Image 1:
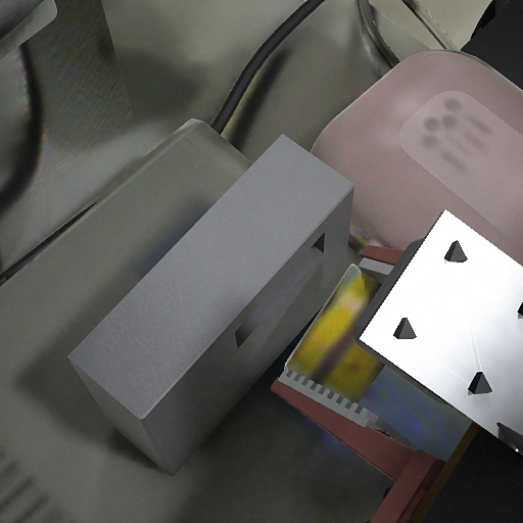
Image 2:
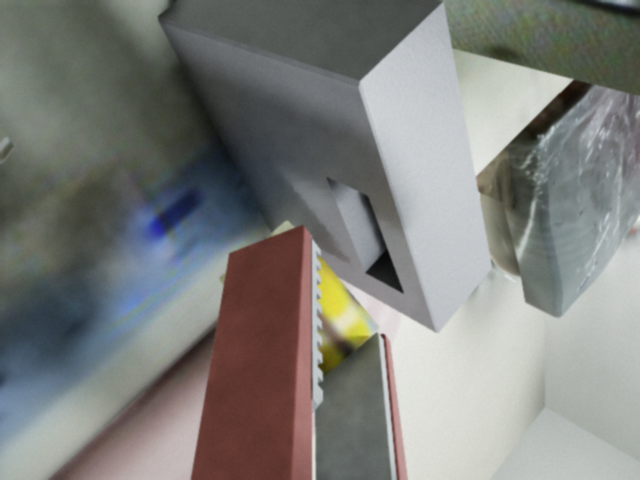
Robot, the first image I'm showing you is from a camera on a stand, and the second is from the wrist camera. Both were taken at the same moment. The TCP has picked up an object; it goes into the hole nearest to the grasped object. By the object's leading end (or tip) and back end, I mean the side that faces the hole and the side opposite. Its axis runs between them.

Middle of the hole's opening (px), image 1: (281, 290)
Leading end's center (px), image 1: (317, 316)
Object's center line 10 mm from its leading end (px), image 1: (348, 336)
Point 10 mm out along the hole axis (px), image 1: (308, 311)
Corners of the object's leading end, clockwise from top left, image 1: (351, 262), (353, 265), (282, 371), (283, 365)
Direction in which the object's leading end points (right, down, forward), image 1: [-0.84, -0.55, 0.01]
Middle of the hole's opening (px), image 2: (367, 238)
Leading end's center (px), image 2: (335, 275)
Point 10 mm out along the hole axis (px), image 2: (341, 266)
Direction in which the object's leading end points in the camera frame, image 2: [0.75, -0.66, 0.06]
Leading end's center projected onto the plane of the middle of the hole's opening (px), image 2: (367, 239)
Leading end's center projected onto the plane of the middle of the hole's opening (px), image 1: (282, 289)
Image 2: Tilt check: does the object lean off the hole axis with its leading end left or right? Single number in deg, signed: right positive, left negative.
6
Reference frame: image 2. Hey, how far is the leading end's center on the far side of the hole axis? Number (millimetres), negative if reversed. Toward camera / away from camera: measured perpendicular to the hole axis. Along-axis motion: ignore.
0
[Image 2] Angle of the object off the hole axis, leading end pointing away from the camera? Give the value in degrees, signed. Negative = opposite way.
-16
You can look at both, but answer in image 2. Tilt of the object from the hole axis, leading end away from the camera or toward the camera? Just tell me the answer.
Toward
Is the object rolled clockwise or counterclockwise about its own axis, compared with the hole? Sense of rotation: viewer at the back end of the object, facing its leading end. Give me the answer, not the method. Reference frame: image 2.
Counterclockwise
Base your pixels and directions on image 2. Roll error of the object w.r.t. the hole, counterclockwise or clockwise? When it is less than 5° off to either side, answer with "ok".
Counterclockwise
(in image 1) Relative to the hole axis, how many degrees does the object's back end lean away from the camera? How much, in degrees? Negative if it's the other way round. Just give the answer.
16
